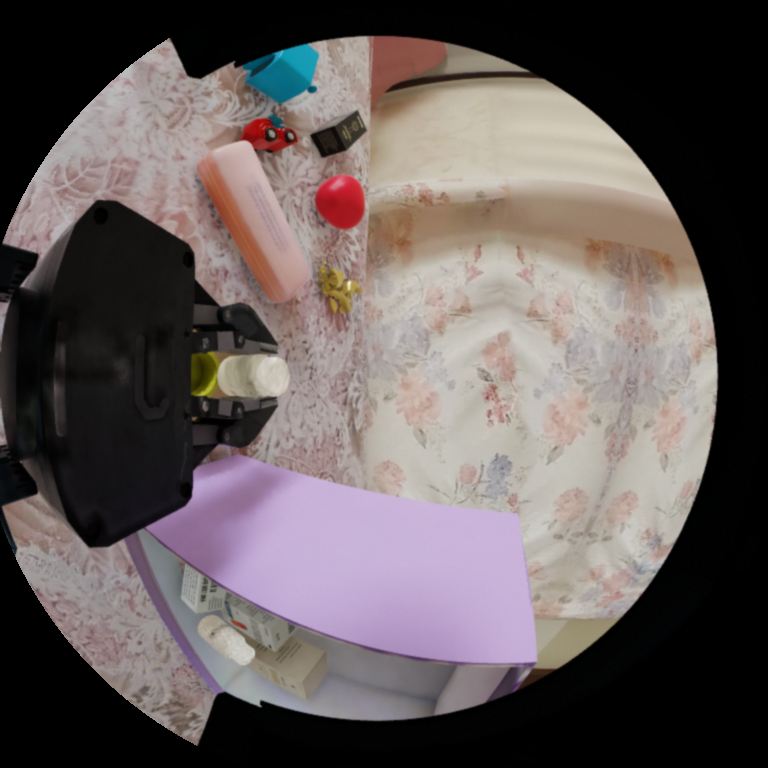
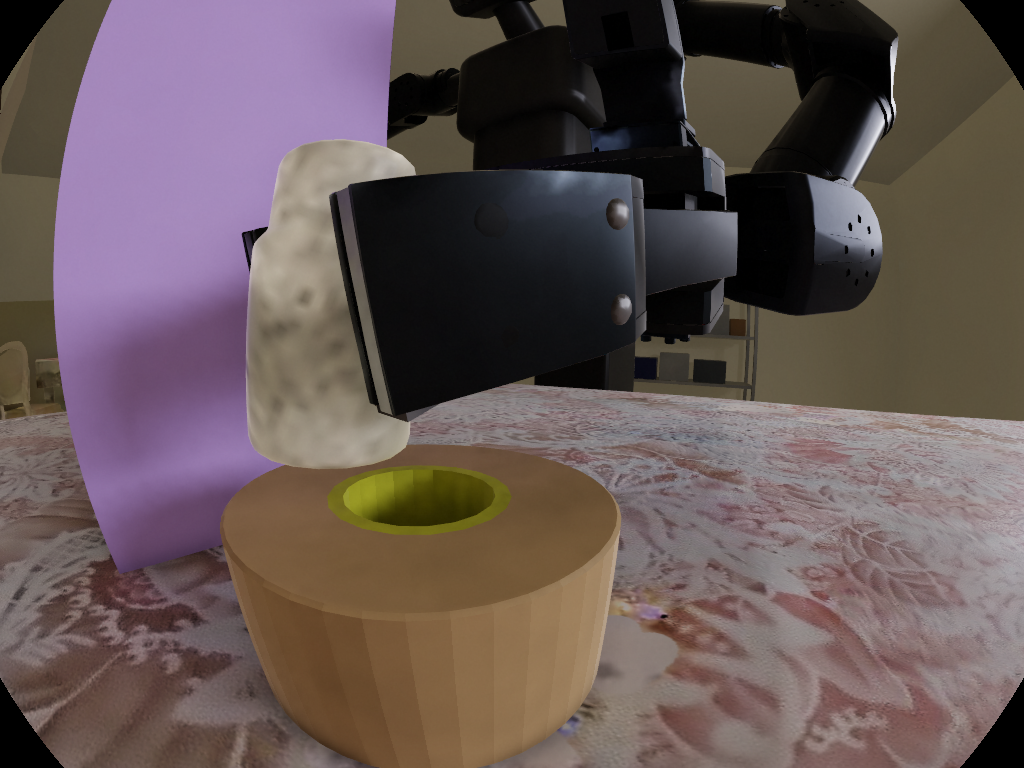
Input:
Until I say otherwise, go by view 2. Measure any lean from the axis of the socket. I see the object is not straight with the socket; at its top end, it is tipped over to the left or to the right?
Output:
It is tipped to the right.
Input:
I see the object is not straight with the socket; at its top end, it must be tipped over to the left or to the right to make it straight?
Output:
It must be tipped to the left.
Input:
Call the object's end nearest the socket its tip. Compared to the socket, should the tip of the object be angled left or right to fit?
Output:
Right.
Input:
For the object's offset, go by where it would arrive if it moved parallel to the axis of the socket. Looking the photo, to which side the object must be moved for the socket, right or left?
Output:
Right
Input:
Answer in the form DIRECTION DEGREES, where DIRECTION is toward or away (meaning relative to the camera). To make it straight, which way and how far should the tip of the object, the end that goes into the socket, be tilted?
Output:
toward 3
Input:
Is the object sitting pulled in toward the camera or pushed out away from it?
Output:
Pulled in toward the camera, 10.6 mm.
